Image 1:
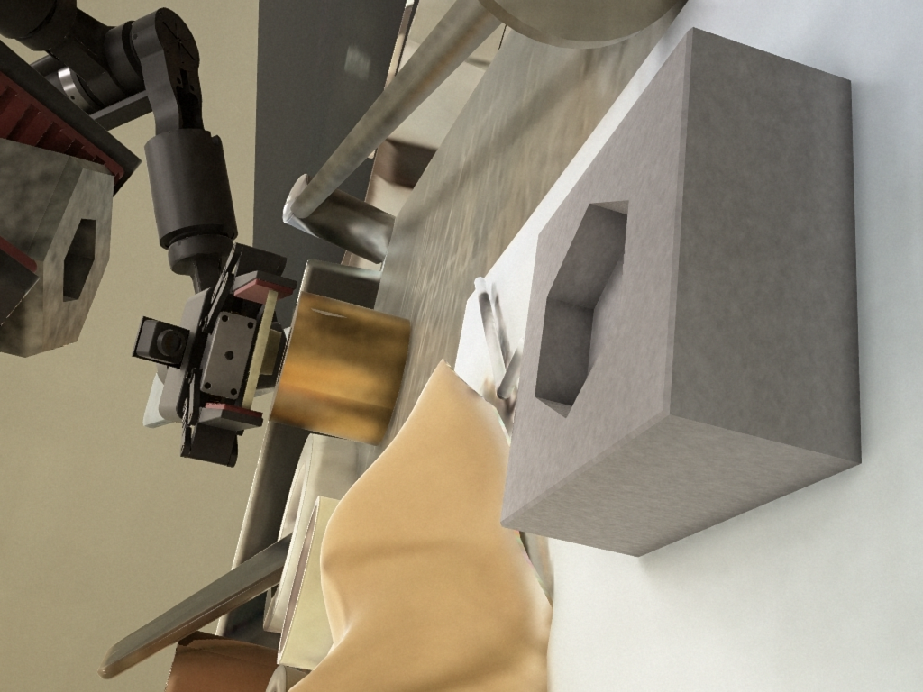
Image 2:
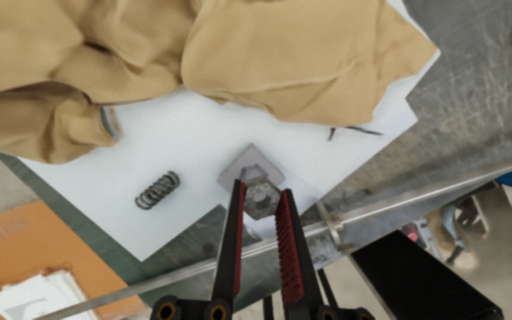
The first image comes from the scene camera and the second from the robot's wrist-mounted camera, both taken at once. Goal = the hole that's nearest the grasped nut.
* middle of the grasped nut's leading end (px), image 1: (79, 260)
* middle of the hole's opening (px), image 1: (578, 305)
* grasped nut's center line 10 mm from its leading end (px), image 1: (14, 244)
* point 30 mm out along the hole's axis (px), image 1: (400, 256)
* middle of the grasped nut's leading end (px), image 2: (258, 193)
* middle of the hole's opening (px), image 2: (253, 178)
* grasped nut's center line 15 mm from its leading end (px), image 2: (261, 201)
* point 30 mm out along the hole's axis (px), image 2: (253, 188)
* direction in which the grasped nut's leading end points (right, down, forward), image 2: [-0.14, -0.20, 0.97]
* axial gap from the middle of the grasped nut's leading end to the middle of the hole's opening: 77 mm
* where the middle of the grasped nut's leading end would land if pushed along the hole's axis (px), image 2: (255, 167)
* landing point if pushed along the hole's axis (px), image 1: (546, 379)
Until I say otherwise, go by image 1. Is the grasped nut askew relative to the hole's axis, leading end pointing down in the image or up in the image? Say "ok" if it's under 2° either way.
ok
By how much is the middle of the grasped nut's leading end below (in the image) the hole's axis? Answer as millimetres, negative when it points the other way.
+13
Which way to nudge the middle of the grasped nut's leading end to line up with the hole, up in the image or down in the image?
up
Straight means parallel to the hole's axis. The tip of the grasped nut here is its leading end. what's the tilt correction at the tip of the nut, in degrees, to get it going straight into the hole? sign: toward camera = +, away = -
-6.0°
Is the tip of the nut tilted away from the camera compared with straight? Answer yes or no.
no
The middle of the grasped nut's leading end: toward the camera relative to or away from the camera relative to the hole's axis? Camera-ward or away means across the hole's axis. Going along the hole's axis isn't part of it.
away
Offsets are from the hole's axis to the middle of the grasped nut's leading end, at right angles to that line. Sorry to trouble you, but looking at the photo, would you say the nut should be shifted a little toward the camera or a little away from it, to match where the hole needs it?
toward
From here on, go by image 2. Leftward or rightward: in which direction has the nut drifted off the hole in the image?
Rightward
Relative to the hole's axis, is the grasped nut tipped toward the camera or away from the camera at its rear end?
toward
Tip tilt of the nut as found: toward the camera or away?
As found, the tip is tilted 2.0° away from the camera.
